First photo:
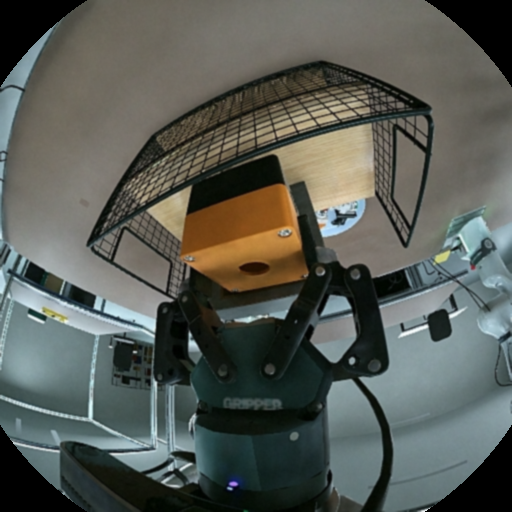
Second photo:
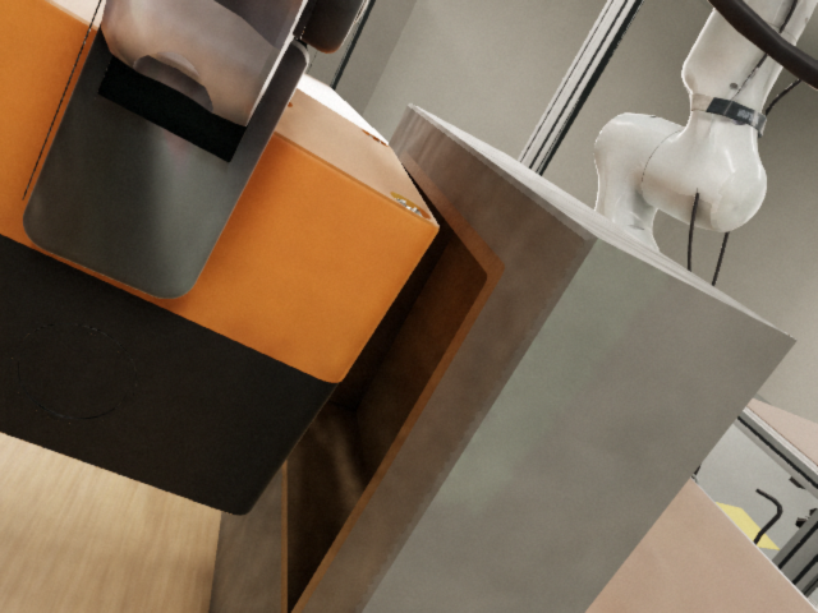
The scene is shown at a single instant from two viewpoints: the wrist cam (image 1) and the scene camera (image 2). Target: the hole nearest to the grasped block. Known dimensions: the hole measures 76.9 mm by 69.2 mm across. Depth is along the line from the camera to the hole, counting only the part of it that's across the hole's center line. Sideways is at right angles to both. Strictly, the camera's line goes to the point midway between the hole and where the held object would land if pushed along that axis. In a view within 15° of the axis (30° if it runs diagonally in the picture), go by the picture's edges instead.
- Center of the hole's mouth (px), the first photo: (259, 255)
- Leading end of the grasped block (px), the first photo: (267, 252)
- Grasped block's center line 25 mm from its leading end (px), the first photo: (257, 239)
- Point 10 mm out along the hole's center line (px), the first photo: (255, 249)
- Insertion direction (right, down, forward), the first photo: [0.39, 0.49, 0.78]
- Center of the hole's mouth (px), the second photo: (354, 350)
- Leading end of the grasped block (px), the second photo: (335, 305)
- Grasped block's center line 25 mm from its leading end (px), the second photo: (228, 252)
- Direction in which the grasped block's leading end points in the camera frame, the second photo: [0.83, 0.44, 0.33]
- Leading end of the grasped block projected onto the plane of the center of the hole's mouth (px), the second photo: (356, 314)
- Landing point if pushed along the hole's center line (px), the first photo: (269, 255)
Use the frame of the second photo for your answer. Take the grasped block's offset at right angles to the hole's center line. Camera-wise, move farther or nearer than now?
Nearer
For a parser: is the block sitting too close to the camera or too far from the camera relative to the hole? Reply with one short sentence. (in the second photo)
It is too far from the camera.
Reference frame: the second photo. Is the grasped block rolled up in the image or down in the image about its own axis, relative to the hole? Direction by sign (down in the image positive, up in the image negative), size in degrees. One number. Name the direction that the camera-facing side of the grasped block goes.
1
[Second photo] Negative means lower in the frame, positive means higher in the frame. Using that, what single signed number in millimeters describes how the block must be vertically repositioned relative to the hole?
-7.4 mm
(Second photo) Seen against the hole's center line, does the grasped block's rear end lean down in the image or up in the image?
Up
